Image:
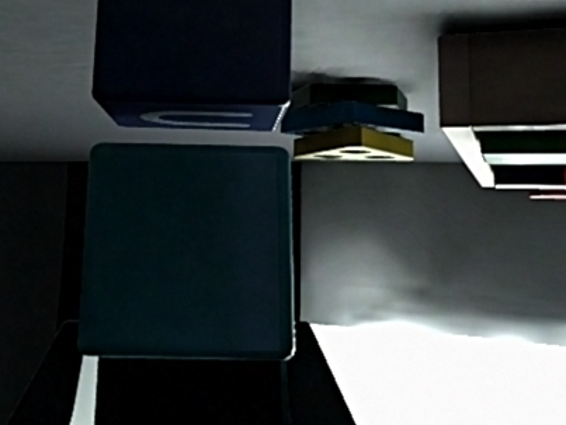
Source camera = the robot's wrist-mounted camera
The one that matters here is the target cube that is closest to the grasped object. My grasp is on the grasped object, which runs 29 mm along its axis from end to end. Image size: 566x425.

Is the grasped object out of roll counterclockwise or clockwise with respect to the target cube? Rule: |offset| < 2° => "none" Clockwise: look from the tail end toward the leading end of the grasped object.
clockwise

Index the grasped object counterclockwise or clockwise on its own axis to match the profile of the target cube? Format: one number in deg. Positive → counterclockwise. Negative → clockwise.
2.8

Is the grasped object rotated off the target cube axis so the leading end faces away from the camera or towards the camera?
away

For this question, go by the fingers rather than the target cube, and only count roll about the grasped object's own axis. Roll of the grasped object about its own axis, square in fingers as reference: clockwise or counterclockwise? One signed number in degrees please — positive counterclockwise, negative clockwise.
-3.4

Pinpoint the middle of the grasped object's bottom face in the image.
(189, 164)

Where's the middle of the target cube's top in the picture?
(193, 118)

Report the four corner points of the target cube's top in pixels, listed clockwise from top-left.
(88, 99), (292, 106), (278, 133), (115, 127)

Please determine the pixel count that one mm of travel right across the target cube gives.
6.2

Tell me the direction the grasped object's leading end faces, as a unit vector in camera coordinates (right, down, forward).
[0.02, -0.95, 0.32]

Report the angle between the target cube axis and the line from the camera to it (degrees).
81.4°

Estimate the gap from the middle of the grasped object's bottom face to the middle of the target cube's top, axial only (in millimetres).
7.5 mm

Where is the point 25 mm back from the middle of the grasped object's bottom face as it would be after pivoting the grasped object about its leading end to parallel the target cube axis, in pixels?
(183, 325)

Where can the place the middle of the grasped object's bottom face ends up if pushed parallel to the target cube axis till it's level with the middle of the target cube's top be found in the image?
(191, 118)
